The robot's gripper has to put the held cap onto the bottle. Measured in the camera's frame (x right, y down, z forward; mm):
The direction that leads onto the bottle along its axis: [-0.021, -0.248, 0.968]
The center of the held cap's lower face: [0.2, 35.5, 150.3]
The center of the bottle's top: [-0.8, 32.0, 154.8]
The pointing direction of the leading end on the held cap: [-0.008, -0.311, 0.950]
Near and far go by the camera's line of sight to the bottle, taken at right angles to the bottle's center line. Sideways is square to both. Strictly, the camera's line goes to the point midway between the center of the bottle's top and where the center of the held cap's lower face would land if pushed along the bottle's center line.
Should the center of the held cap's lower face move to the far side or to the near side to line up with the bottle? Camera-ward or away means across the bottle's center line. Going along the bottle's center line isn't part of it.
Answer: near side
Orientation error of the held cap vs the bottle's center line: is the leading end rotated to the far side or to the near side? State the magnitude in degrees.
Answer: 4 degrees to the near side
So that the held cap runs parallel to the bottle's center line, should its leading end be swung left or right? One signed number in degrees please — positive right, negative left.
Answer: -1
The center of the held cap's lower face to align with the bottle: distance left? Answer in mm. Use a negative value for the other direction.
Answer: 1
